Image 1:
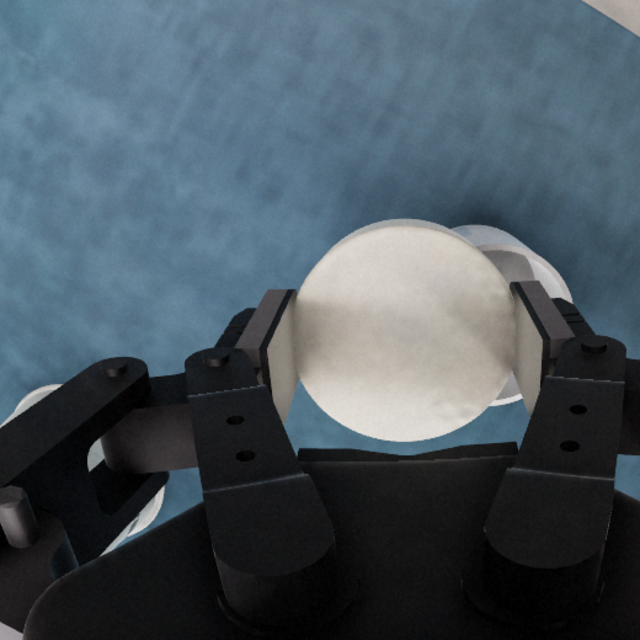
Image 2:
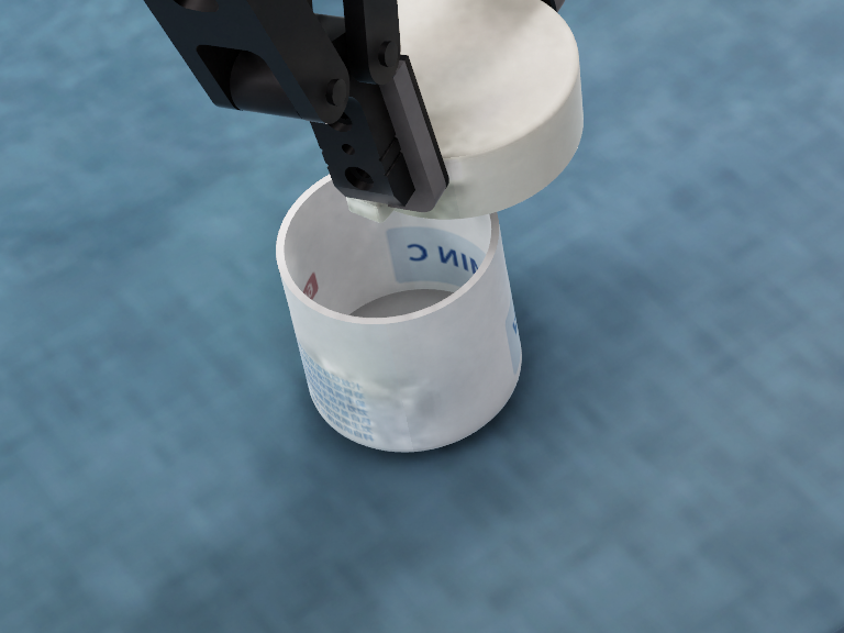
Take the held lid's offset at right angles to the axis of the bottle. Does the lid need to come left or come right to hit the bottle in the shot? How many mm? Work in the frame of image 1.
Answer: Right, 21.9 mm

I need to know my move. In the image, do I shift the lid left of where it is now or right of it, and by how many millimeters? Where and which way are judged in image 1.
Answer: Right of it, 21.9 mm

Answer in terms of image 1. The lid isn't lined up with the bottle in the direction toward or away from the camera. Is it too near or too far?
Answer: Too near
